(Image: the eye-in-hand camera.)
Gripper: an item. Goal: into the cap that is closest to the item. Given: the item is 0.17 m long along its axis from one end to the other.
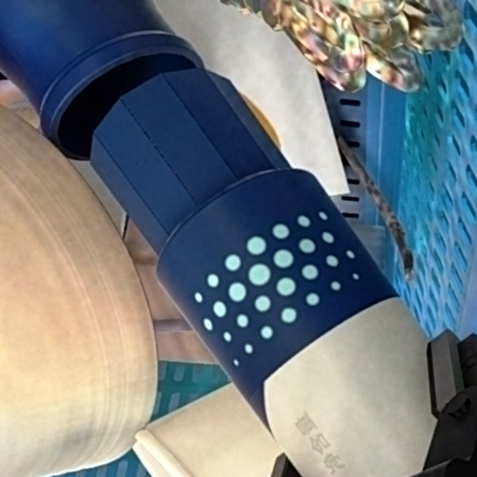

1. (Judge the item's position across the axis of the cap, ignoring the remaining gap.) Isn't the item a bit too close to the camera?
Yes
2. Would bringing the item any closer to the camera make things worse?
Yes
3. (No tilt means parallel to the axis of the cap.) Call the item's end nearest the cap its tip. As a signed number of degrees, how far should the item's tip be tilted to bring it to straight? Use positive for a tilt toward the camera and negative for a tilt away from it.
+8°
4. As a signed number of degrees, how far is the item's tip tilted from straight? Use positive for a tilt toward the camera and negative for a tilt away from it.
-8°
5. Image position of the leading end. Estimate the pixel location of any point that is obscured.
(167, 131)
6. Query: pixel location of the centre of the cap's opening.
(131, 108)
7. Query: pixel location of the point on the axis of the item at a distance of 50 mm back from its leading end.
(284, 293)
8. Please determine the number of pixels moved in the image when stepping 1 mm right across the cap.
3.6
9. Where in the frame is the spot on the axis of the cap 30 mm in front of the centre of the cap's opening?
(200, 204)
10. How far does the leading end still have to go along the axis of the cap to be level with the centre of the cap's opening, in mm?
16.8 mm
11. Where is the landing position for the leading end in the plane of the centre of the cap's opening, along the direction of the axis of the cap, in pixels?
(123, 70)
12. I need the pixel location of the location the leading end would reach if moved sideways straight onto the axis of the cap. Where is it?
(170, 163)
